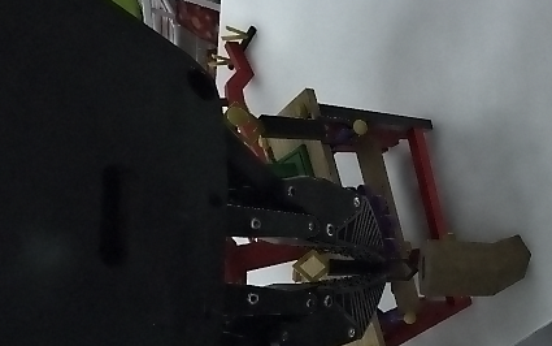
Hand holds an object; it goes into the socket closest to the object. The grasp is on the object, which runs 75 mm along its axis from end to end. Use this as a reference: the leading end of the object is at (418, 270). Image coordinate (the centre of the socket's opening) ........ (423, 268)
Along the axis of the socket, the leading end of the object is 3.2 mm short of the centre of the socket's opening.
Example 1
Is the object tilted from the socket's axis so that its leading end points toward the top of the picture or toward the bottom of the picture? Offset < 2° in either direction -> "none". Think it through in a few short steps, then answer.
Leading end at (418, 270)
50 mm back along its center line: (339, 267)
If it were straight, that would be at (338, 269)
The difference has a component of 1.4 px toward the top of the picture
At about 1.61 px/mm, that's 1.4 / 1.61 = 0.9 mm
Its tail end leans asin(0.9 / 50) = 1° that way, so its leading end points toward the bottom of the picture
So: none
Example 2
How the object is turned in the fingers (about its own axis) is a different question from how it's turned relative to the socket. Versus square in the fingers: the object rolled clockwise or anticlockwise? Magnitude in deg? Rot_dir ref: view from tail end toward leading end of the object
Can't tell exactly from this view: somewhere between 1° clockwise and 28° anticlockwise. A closer look or another angle would help.
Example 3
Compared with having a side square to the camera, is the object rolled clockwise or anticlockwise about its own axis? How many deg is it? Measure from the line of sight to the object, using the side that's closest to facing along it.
Can't tell exactly from this view: probably between 3° anticlockwise and 31° anticlockwise. I'd look again from closer, or from another side.
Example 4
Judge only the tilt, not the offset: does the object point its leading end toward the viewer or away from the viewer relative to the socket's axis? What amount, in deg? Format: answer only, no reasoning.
Away, 9°
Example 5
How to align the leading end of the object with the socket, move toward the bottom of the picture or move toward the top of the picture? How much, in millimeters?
Up, 1.7 mm
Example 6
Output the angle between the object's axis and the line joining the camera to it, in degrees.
70°
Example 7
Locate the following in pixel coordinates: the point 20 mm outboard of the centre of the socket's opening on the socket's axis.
(393, 267)
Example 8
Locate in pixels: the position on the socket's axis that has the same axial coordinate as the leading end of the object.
(418, 268)
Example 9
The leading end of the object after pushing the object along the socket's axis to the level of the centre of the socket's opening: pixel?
(422, 270)
